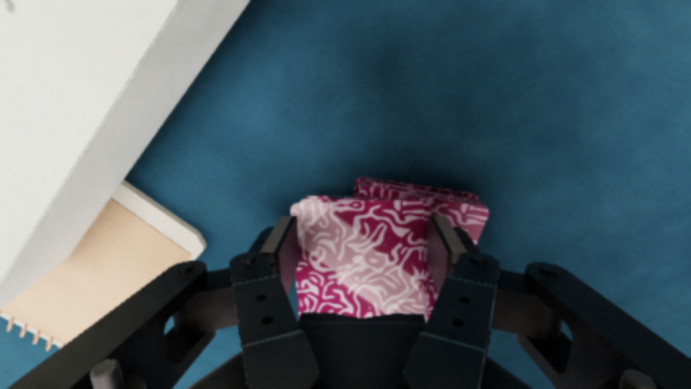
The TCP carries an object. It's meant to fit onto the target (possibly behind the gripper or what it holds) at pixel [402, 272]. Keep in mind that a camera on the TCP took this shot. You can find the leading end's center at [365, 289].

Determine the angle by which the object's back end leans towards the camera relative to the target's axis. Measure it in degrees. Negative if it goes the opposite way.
15.4
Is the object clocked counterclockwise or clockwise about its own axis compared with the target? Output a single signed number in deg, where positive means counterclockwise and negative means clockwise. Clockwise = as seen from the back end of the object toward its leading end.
10.0
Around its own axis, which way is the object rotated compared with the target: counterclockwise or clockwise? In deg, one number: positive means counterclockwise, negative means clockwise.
10.0
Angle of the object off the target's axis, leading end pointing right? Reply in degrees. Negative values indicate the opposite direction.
-3.3
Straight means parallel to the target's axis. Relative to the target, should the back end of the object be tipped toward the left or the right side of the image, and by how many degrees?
Toward the left side, 3.3 degrees
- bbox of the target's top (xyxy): [331, 183, 492, 343]
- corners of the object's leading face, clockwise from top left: [300, 195], [434, 197], [423, 373], [305, 369]
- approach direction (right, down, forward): [0.10, -0.47, 0.88]
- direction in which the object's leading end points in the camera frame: [0.05, -0.22, 0.97]
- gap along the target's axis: 13 mm
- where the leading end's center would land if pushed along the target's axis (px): [366, 270]
